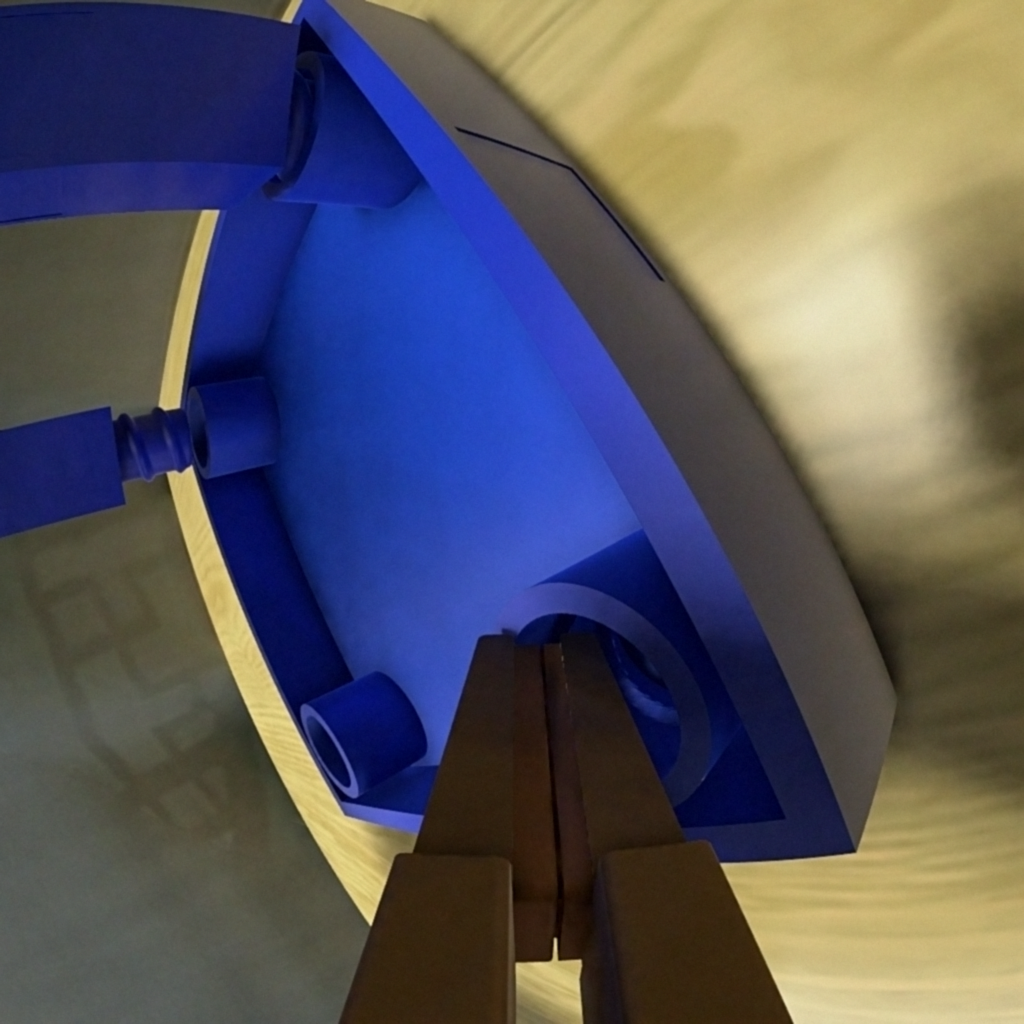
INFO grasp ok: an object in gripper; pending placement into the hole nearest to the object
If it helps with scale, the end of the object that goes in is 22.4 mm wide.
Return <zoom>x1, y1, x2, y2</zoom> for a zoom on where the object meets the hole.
<zoom>0, 280, 330, 610</zoom>
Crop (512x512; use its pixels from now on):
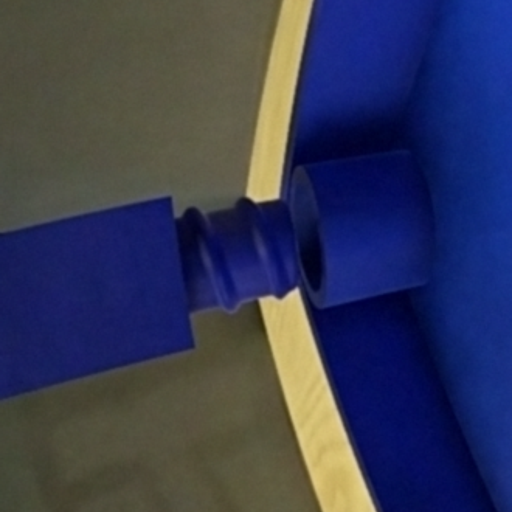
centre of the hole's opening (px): (307, 237)
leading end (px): (289, 244)
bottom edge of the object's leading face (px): (296, 291)
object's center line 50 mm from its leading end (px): (70, 292)
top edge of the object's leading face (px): (282, 197)
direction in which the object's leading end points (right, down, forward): [0.71, -0.22, 0.67]
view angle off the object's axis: 81°
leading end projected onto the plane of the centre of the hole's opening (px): (309, 240)
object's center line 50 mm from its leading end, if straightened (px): (70, 296)
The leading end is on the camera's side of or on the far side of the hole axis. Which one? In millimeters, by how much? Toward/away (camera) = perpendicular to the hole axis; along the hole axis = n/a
camera's side, 2 mm
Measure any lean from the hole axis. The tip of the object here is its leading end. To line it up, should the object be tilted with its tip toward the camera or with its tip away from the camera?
Tilt it 2° with its tip away from the camera.
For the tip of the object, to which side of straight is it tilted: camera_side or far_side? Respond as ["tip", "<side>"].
["tip", "camera_side"]
